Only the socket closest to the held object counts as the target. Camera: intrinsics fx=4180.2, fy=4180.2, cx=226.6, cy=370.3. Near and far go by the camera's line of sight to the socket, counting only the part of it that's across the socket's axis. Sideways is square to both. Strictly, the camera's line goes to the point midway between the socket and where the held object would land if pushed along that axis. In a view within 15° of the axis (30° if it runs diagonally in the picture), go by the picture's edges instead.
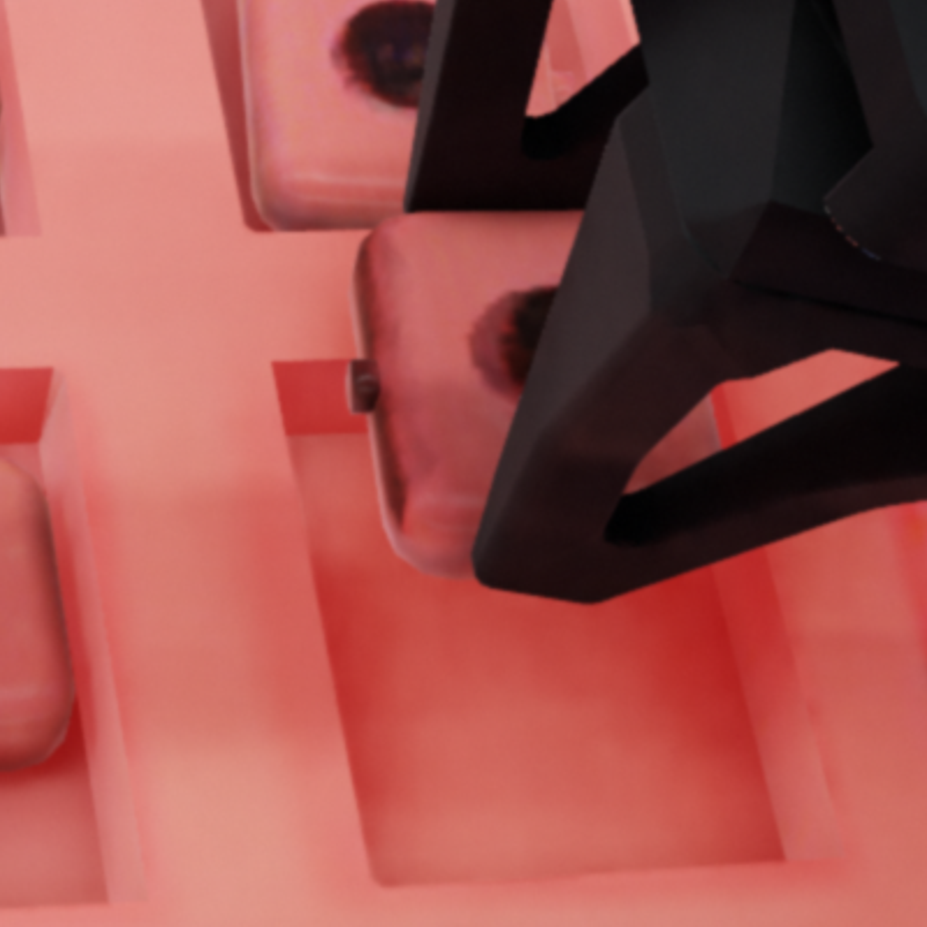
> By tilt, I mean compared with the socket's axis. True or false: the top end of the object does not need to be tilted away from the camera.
False
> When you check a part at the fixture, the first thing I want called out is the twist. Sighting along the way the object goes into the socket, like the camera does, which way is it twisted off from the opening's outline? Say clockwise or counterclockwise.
clockwise
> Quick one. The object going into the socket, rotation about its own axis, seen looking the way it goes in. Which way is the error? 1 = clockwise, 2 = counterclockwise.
1
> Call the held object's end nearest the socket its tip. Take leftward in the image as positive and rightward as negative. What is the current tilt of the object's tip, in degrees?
-3°
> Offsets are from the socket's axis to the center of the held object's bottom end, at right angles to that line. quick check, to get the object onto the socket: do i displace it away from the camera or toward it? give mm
toward the camera, 16.2 mm
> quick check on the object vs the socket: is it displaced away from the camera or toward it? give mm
away from the camera, 16.2 mm
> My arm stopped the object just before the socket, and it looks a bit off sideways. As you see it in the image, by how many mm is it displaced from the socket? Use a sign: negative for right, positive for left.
+9.5 mm
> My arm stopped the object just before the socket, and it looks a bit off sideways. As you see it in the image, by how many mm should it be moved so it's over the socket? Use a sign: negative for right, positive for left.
-9.5 mm
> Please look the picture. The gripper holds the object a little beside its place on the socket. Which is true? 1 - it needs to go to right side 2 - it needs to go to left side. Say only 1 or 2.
1
